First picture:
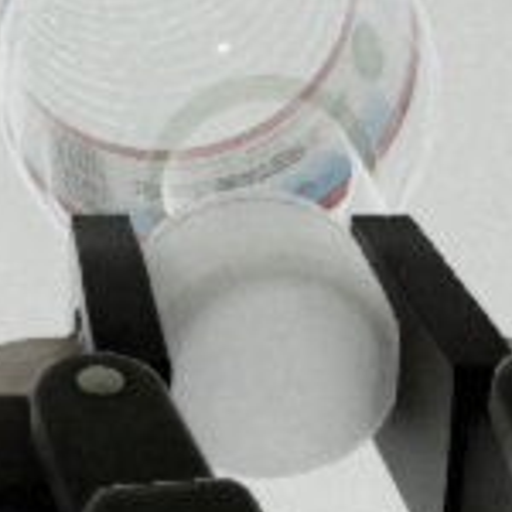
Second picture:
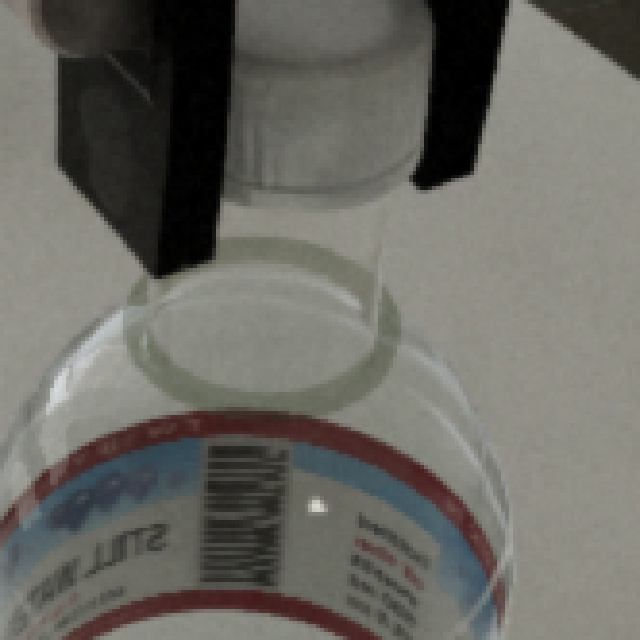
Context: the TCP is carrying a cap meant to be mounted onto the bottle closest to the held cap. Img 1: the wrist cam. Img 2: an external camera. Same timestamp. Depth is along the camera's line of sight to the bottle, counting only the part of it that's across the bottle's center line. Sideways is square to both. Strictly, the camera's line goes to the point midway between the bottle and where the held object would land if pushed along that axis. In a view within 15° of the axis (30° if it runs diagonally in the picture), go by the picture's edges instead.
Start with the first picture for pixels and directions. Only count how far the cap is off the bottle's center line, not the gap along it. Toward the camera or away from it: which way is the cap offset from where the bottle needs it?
Away
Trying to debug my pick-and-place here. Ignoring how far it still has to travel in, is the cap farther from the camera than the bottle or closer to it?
Farther
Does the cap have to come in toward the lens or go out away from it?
in
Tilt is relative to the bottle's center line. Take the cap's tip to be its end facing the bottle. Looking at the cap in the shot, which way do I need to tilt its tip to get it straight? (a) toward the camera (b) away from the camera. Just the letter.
a
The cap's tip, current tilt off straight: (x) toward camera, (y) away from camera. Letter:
y
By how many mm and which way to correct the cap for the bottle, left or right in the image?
7 mm right
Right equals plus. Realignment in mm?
7 mm
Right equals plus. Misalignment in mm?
-7 mm
